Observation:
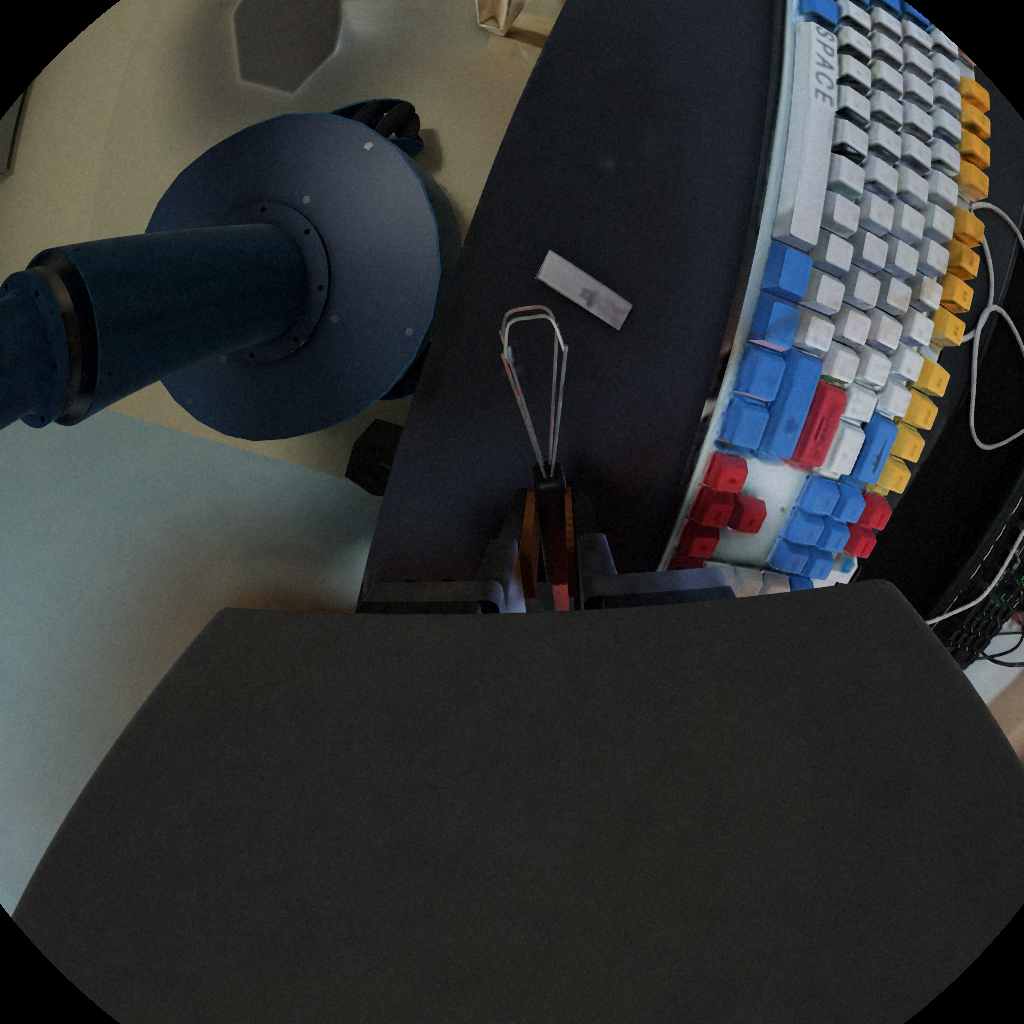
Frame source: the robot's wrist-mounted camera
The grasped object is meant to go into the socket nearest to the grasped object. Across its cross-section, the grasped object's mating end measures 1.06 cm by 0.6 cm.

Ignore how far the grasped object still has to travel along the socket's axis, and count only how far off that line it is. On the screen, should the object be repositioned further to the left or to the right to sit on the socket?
It should be repositioned further to the left.
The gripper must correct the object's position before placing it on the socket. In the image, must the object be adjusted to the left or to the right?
To the left
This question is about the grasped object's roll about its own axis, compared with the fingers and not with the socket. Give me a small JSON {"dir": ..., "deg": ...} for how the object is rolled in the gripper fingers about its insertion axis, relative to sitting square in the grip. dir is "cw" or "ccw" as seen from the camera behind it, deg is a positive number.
{"dir": "ccw", "deg": 6}
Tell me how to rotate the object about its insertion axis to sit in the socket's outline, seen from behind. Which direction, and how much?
Clockwise, 5 degrees
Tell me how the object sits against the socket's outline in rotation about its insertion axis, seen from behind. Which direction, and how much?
Counterclockwise, 5 degrees
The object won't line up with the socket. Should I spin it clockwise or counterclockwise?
Spin it 5° clockwise.
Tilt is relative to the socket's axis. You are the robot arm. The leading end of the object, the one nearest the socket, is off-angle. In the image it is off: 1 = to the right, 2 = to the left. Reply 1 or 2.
1
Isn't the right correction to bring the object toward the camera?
Yes
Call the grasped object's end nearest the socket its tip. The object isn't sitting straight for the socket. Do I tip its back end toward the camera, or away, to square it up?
Away
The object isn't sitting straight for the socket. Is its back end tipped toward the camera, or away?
Toward
